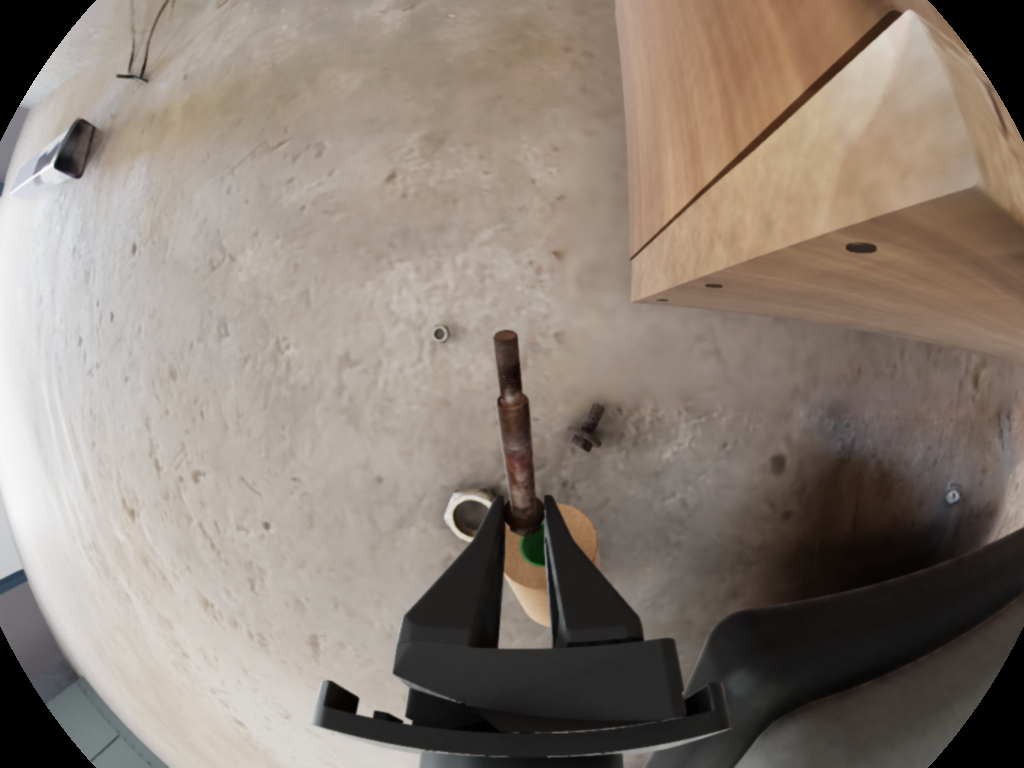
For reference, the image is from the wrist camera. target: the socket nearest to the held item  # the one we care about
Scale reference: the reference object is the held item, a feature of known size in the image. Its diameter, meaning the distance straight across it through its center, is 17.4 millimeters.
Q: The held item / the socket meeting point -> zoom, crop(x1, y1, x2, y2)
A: crop(390, 430, 610, 650)
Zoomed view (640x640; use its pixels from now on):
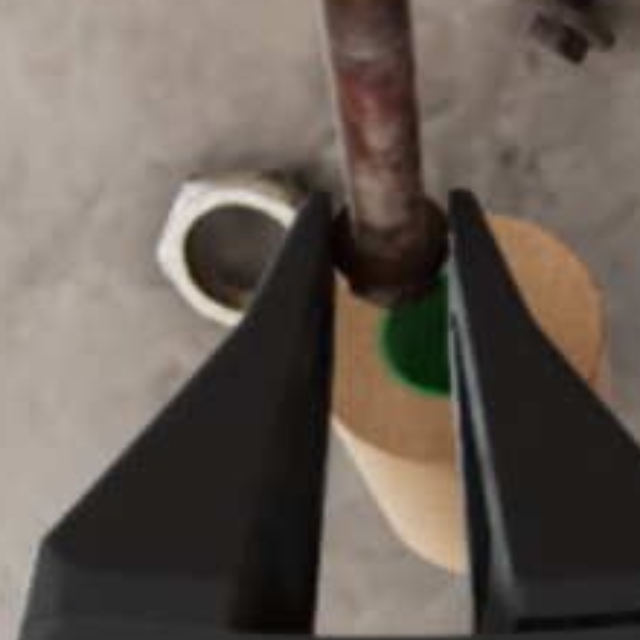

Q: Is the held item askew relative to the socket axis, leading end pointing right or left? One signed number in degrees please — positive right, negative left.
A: -7.3

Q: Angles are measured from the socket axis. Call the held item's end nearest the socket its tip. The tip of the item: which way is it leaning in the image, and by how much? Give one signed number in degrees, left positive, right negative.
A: 7.3°

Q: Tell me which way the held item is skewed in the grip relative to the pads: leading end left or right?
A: right

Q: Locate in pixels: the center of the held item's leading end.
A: (394, 273)

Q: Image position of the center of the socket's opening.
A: (453, 330)

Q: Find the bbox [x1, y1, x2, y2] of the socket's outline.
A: [384, 272, 523, 392]

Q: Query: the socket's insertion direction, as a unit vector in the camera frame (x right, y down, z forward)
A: [0.21, 0.78, 0.58]

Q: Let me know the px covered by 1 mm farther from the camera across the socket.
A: 5.2

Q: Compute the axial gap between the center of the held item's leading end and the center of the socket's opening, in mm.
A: 20.6

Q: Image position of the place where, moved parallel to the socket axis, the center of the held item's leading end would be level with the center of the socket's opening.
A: (418, 339)

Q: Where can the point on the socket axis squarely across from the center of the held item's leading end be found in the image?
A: (433, 264)
